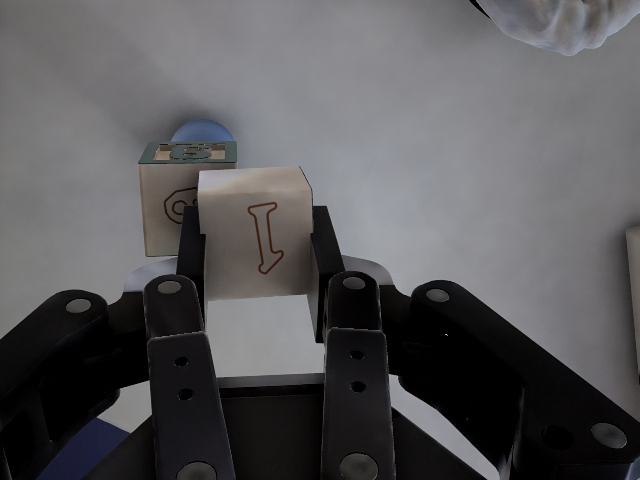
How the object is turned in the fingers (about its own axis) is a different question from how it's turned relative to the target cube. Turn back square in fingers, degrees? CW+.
+3°

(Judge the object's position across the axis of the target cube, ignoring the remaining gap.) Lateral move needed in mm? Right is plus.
-19.0 mm

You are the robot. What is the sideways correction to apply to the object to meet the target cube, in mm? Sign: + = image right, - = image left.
-19.0 mm

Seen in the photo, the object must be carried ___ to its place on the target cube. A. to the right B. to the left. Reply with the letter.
B

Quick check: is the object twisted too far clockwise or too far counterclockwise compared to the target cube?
counterclockwise

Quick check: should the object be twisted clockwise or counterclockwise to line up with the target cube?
clockwise

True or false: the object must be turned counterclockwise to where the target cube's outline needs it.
False
